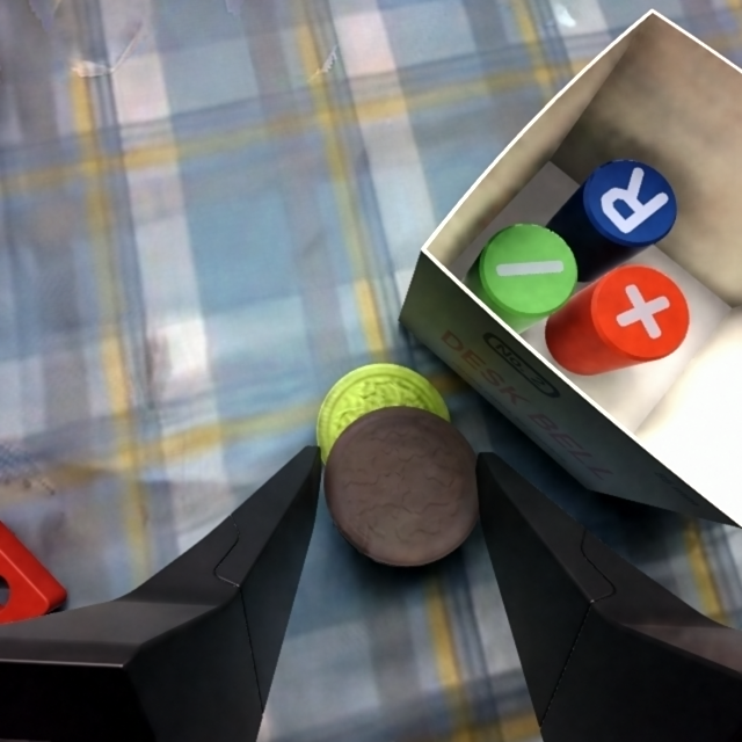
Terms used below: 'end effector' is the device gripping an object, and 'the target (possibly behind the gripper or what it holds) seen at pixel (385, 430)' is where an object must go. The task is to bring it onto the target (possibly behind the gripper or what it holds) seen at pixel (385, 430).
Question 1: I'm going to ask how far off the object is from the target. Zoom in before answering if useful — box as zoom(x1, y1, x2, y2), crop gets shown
zoom(260, 270, 680, 690)
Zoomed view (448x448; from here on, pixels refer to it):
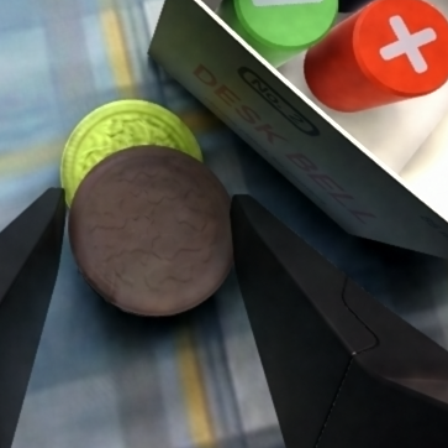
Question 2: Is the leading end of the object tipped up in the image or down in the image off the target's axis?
down
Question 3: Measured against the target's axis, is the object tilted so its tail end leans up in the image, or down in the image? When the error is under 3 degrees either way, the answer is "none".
up
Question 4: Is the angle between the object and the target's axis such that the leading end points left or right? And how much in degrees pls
2 degrees right
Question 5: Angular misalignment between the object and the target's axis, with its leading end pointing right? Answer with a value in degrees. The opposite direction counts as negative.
+2
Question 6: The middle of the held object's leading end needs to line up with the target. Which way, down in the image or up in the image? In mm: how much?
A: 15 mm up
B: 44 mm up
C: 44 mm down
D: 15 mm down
A
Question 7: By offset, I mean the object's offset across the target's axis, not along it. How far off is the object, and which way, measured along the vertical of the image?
15 mm toward the bottom
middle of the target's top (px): [133, 171]
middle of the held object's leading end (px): [151, 227]
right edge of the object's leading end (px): [232, 226]
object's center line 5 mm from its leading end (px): [152, 222]
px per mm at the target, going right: 3.3
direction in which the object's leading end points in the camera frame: [0.01, 0.51, 0.86]
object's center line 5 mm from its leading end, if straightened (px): [153, 229]
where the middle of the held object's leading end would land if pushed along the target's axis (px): [147, 222]
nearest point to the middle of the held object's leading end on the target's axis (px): [136, 171]
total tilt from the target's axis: 22 degrees
